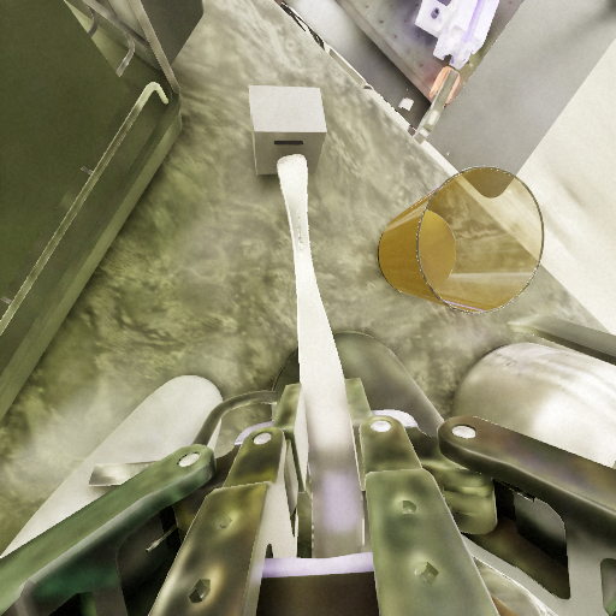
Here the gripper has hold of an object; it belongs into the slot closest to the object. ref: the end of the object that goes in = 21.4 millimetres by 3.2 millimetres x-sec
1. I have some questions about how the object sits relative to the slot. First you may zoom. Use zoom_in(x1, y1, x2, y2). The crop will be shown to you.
zoom_in(210, 100, 350, 240)
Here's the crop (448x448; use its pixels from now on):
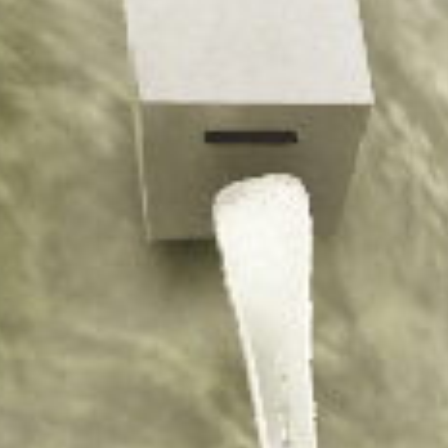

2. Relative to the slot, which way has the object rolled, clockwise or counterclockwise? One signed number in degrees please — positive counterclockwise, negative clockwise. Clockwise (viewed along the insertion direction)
13.8

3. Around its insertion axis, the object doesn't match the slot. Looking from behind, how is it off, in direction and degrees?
Counter-clockwise by 13.8°

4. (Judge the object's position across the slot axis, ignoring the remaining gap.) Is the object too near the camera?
Yes

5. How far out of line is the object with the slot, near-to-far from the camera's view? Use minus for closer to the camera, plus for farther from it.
-2.6 mm

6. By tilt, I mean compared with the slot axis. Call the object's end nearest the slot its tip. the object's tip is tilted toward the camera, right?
no

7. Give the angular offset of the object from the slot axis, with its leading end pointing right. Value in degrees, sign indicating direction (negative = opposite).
0.4
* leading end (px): [257, 181]
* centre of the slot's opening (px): [251, 137]
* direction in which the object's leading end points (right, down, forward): [-0.11, -0.87, 0.48]
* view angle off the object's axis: 31.4 degrees
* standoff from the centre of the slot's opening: 13.5 mm
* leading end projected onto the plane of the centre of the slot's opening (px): [249, 129]
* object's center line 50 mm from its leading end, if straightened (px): [285, 384]
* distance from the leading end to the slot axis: 2.6 mm
